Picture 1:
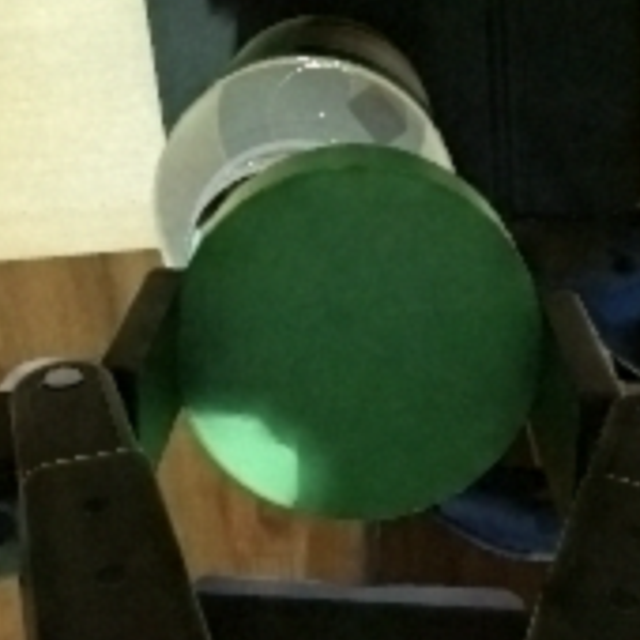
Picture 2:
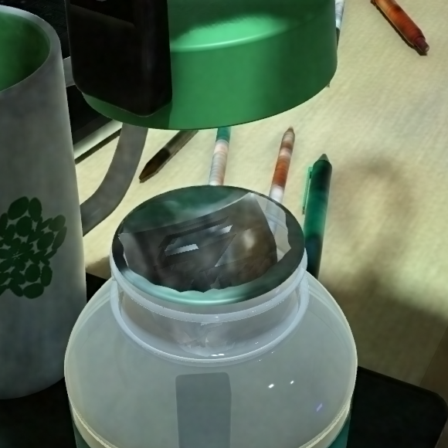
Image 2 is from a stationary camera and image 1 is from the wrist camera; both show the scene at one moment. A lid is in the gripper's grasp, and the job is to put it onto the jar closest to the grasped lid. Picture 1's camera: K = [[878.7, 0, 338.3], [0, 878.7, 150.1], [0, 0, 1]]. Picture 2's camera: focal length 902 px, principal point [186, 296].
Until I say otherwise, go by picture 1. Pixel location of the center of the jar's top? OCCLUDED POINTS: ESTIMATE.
[293, 271]

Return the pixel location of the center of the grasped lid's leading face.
[355, 310]

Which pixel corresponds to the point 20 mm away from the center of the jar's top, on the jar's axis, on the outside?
[285, 310]

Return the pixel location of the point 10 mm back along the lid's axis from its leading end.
[355, 331]

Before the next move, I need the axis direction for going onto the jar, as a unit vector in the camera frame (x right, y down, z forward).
[0.03, -0.25, 0.97]

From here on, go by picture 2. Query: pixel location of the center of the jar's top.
[207, 237]

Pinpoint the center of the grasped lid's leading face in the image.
[207, 70]

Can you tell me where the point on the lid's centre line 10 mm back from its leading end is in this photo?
[203, 29]

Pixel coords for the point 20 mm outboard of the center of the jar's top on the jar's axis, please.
[205, 170]

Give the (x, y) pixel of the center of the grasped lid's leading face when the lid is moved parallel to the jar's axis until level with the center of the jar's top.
[211, 200]

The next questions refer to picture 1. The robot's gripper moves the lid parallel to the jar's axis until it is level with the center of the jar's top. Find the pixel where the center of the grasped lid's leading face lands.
[357, 237]

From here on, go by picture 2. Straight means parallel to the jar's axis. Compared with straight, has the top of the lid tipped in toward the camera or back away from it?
It has tipped 3.7 degrees back away from the camera.

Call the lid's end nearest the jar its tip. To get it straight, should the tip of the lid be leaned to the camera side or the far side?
Lean it 3.7° to the far side.

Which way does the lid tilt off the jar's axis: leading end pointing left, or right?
right

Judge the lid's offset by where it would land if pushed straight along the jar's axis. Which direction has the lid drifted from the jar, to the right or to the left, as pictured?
It has drifted to the right.

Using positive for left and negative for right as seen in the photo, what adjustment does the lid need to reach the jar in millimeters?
+1 mm

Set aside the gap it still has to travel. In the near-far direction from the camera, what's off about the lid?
It's too far from the camera.

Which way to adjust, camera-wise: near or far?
Near.
